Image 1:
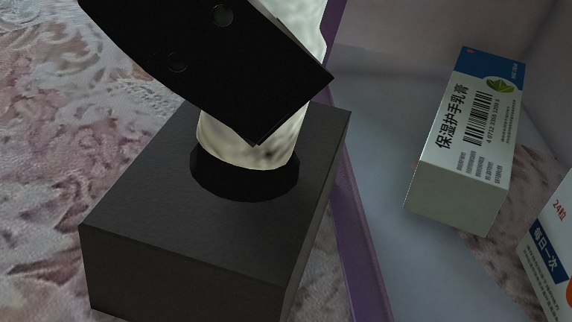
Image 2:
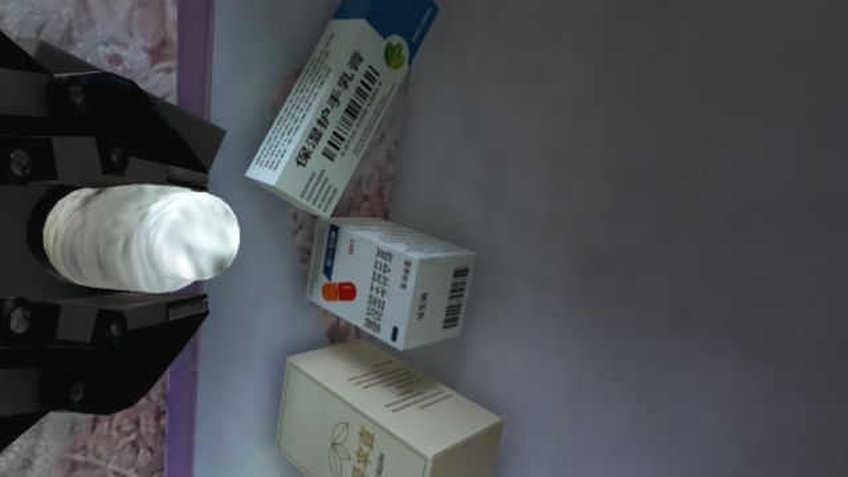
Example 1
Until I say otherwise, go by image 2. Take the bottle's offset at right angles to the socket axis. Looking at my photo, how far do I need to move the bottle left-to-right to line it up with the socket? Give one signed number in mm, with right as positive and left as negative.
+1.6 mm
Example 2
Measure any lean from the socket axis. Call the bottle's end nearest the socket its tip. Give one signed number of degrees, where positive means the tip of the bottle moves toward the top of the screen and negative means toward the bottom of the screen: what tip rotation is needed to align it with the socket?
12
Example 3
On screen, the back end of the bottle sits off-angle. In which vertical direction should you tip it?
Down
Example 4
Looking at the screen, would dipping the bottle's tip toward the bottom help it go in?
No
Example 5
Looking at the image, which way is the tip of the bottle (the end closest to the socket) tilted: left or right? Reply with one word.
left
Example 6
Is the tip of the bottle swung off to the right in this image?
No.
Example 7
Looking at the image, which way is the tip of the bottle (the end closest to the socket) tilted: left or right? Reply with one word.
left
